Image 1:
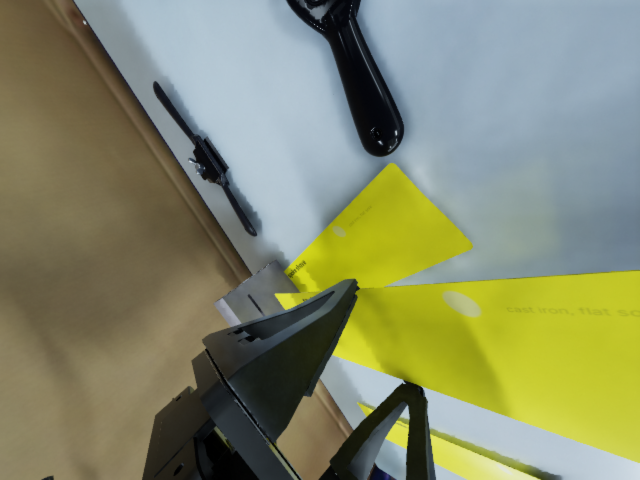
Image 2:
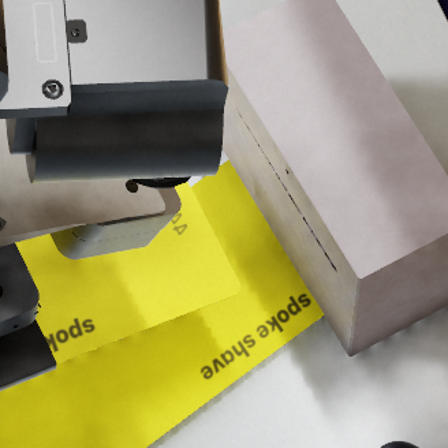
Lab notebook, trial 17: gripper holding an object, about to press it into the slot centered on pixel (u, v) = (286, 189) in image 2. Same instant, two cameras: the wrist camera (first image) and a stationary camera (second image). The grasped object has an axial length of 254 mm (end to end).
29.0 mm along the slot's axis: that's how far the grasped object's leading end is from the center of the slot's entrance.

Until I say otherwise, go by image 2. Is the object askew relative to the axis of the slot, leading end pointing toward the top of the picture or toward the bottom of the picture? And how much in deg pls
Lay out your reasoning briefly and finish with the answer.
Leading end at (201, 207)
50 mm back along its center line: (80, 254)
If it were straight, that would be at (83, 267)
The difference has a component of 13.5 px toward the top of the picture
At about 2.69 px/mm, that's 13.5 / 2.69 = 5.0 mm
Its back end leans asin(5.0 / 50) = 6° that way, so its leading end points toward the bottom of the picture
So: down, 6°

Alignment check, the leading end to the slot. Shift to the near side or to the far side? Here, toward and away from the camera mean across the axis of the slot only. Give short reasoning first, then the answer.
Image 2: leading end at (201, 207), slot at (286, 189)
Image 1: leading end at (292, 320), slot at (268, 320)
Let g be the gap along the axis, d the offset away from image 2's camera, and s the offset downward in image 2
s ≈ -8.5 mm
In image 2 it looks 31.5 mm out along the axis: 0.98 g + 0.22 d = 31.5
In image 1 it looks 26.6 mm out along the axis: 0.39 g + 0.89 d - 0.23 s = 26.6
Solving: g = 28.8 mm, d = 15.1 mm
So: near side

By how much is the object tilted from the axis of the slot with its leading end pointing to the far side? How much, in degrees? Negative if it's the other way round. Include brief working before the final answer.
If it were straight, the object would be seen about 79° from end-on
It's seen about 74° from end-on
Its back end leans 79 - 74 = 5° to the near side, so its leading end points to the far side
So: 5

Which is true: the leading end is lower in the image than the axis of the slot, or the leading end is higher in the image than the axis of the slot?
higher

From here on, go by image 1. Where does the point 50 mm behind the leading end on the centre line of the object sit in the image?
(317, 325)

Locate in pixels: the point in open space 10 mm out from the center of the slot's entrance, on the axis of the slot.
(271, 319)

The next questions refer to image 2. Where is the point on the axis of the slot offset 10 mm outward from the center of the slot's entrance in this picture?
(262, 201)

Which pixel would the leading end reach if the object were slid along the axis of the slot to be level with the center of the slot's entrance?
(268, 173)

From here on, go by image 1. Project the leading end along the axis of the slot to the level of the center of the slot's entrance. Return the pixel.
(281, 322)

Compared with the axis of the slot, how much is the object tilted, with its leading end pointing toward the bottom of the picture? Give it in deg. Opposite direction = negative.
-7

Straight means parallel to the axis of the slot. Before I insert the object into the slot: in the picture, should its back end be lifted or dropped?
Lifted

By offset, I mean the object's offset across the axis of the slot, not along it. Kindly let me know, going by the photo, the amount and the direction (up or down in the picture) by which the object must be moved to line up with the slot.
Up, 4.1 mm

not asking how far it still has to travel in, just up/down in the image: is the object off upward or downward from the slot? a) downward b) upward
a
